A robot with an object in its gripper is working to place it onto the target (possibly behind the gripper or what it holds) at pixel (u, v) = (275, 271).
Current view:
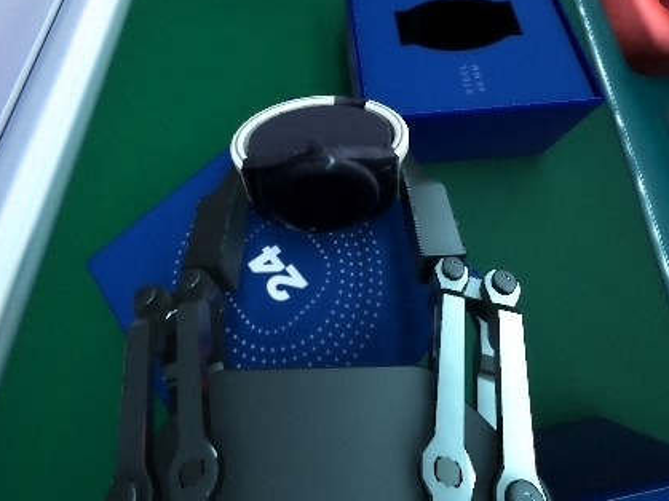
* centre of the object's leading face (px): x=326, y=227
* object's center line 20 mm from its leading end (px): x=321, y=196
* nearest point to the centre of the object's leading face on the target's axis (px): x=270, y=268
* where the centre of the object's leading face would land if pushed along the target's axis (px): x=327, y=233
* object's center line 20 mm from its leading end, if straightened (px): x=323, y=216
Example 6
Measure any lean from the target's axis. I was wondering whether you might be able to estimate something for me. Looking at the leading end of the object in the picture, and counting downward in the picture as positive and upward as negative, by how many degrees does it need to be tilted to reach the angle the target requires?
-24.3°
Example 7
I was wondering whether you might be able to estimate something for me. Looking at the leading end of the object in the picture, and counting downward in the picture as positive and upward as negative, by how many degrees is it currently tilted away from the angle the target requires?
+24.3°
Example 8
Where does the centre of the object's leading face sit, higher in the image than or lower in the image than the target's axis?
higher
